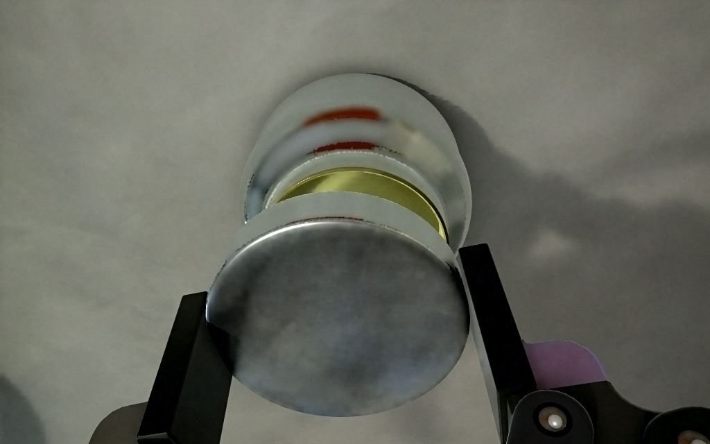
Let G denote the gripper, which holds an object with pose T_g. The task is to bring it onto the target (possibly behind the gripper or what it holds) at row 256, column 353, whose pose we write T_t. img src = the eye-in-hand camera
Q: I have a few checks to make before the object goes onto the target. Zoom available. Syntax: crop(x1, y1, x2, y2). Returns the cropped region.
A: crop(190, 94, 540, 444)
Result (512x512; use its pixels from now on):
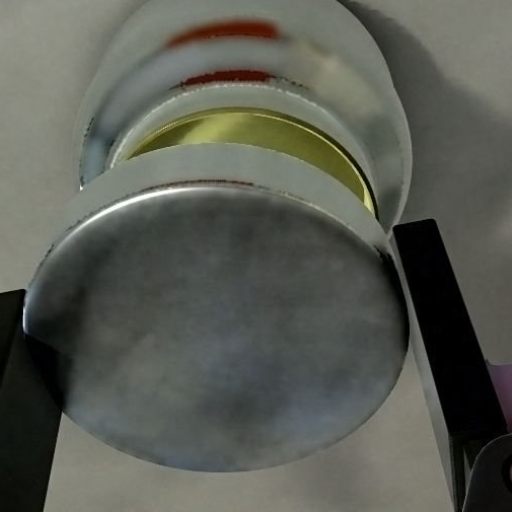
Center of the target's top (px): [238, 238]
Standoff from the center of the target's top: 20.9 mm
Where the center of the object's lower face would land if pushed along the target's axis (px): [223, 235]
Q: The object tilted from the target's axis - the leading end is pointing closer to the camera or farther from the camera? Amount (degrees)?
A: Closer, 1.1°
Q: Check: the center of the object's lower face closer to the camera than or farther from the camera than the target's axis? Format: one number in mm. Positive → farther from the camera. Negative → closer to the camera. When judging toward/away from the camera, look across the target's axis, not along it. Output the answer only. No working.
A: -0.5
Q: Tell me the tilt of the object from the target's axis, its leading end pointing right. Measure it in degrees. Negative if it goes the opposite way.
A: -0.3
